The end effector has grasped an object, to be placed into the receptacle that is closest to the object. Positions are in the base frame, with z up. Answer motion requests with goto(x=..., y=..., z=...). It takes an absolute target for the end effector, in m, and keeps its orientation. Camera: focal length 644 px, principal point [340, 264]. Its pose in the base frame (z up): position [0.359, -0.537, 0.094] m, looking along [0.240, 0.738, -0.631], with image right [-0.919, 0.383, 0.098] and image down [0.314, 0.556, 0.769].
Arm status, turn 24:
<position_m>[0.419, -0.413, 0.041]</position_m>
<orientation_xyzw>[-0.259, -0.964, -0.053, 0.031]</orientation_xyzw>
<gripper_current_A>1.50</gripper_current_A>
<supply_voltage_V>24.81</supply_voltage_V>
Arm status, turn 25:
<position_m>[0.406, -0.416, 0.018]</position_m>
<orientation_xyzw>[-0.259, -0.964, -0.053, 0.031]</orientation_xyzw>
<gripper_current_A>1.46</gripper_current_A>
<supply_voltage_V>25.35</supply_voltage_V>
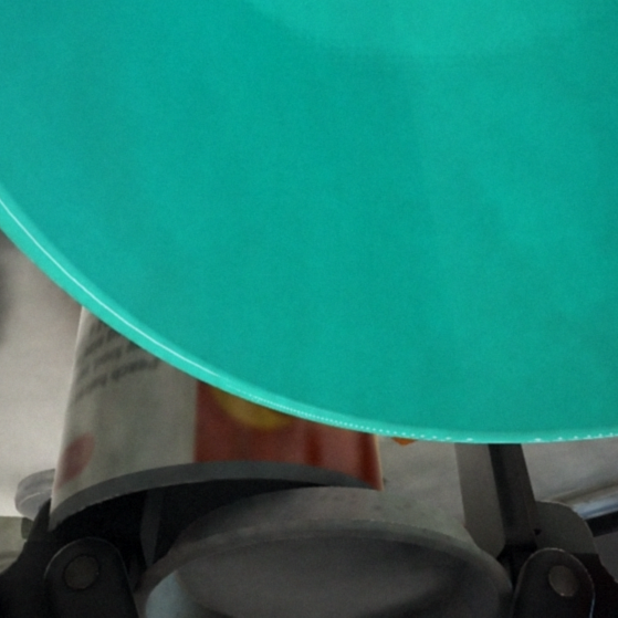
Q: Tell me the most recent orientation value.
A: [-0.259, -0.964, -0.053, 0.031]
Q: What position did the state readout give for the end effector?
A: [0.406, -0.416, 0.018]
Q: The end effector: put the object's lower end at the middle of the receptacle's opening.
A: goto(x=0.423, y=-0.423, z=0.012)
